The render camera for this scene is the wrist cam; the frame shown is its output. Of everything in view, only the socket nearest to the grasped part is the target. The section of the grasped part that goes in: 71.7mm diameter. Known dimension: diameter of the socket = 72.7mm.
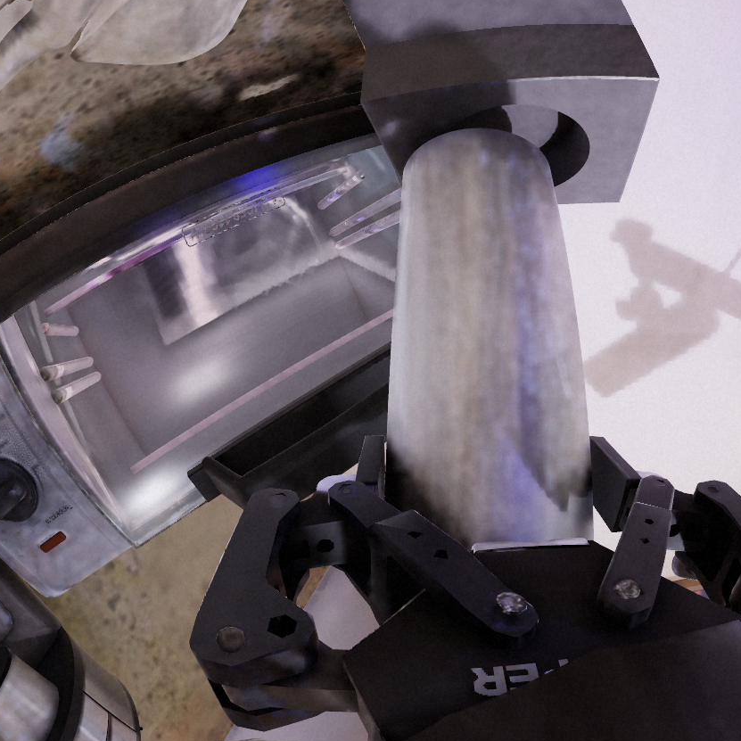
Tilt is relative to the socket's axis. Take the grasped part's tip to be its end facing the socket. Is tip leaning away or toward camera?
away

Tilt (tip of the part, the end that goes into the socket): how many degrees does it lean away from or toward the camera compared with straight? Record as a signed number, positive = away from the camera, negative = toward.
5.2°

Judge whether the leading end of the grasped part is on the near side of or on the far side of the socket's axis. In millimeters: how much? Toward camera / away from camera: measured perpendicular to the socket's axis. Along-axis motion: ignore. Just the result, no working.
Far side, 5.1 mm

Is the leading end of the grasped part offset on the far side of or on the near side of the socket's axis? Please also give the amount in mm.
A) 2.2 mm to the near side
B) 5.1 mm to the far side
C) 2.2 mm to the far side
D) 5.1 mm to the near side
B

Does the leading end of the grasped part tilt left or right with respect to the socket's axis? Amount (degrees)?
Right, 0.5°

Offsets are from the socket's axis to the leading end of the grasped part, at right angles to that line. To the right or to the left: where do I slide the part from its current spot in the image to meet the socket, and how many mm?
To the right, 19.0 mm
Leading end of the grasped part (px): (476, 178)
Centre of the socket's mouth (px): (514, 156)
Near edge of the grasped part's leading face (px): (467, 127)
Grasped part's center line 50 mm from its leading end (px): (482, 269)
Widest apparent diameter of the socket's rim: 152 px
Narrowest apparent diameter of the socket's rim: 91 px
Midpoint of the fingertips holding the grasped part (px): (479, 448)
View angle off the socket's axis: 52.8°
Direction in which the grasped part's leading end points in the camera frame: [0.00, -0.97, 0.24]
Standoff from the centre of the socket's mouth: 8.1 mm
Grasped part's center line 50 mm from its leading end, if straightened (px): (484, 273)
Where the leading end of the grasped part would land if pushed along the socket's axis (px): (475, 165)
